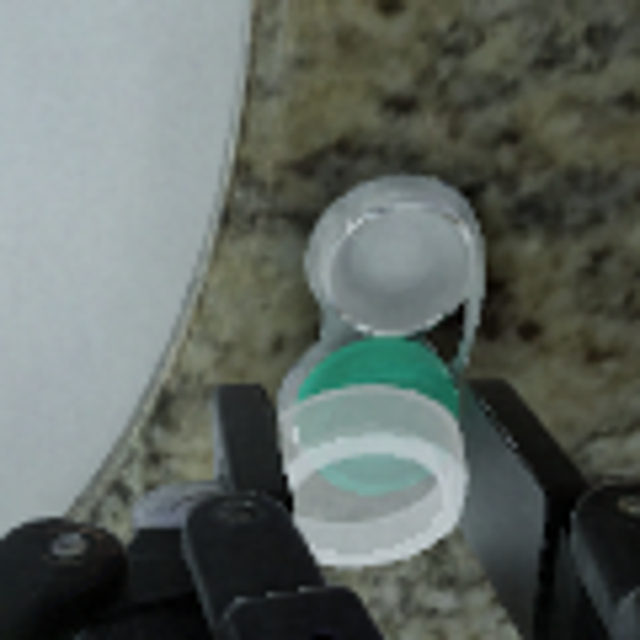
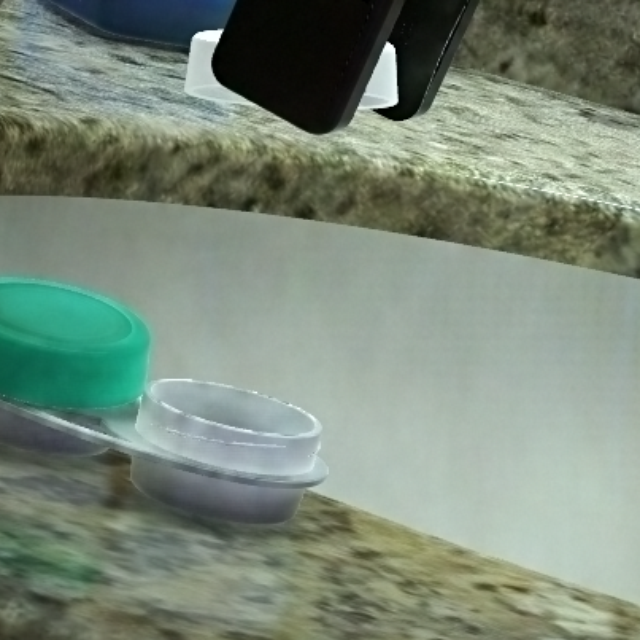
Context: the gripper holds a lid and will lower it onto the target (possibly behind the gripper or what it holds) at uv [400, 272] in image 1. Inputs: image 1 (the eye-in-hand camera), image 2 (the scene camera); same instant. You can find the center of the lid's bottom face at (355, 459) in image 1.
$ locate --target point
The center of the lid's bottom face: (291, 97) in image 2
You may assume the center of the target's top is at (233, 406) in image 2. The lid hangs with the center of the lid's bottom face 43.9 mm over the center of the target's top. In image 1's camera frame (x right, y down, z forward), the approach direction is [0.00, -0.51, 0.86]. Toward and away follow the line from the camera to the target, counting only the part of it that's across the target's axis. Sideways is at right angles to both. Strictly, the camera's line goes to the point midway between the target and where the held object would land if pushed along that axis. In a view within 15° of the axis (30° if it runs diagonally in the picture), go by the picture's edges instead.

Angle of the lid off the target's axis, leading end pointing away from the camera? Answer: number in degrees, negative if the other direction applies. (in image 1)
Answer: -10

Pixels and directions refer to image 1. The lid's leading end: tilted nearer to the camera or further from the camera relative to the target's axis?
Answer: nearer

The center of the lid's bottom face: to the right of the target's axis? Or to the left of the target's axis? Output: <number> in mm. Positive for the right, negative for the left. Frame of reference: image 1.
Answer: -17

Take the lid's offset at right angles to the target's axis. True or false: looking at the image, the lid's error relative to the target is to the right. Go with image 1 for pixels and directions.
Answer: False

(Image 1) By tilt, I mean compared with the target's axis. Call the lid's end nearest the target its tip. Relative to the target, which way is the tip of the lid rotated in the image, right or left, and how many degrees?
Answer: Right, 4 degrees

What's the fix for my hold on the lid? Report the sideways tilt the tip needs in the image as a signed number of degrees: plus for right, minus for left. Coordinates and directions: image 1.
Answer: -4°

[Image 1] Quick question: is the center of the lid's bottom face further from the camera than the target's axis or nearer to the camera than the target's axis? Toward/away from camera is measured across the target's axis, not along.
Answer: further
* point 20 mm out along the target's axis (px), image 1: (425, 330)
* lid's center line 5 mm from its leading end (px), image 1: (360, 485)
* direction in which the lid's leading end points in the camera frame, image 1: [0.00, -0.66, 0.75]
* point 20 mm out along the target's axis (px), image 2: (264, 277)
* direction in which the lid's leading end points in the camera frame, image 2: [-0.06, 0.98, 0.17]
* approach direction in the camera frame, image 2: [-0.24, 0.95, 0.22]
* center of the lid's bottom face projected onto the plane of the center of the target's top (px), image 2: (225, 378)
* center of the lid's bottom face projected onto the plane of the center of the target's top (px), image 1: (312, 311)

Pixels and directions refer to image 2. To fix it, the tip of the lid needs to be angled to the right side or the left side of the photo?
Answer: It needs to be angled to the left side.
